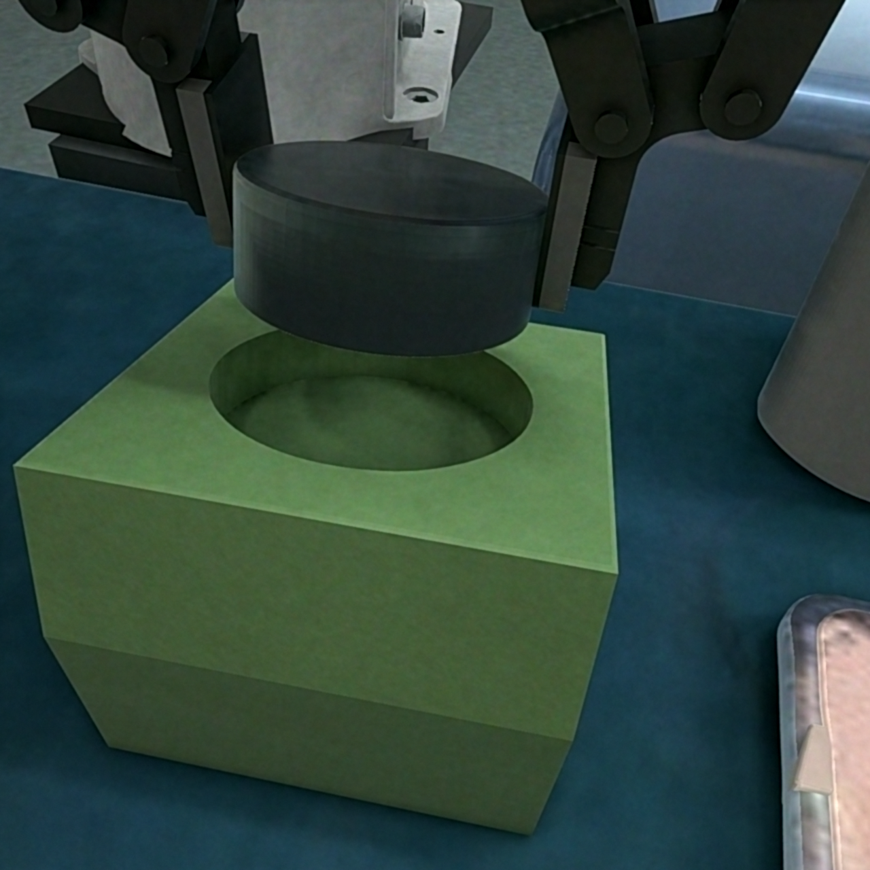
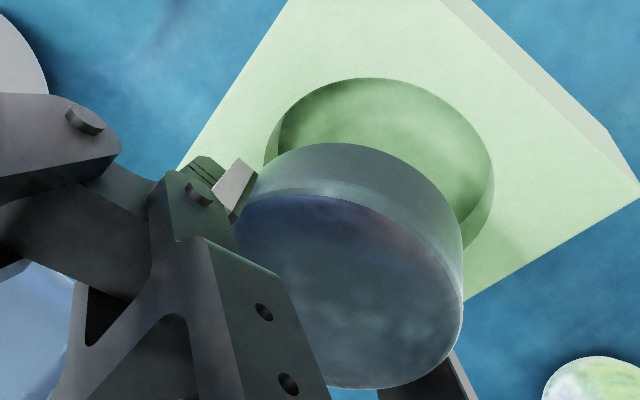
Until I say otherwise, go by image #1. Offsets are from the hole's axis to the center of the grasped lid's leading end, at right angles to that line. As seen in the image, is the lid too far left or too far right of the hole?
Too far right
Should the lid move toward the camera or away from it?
toward
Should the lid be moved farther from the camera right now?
No
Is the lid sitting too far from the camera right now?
Yes
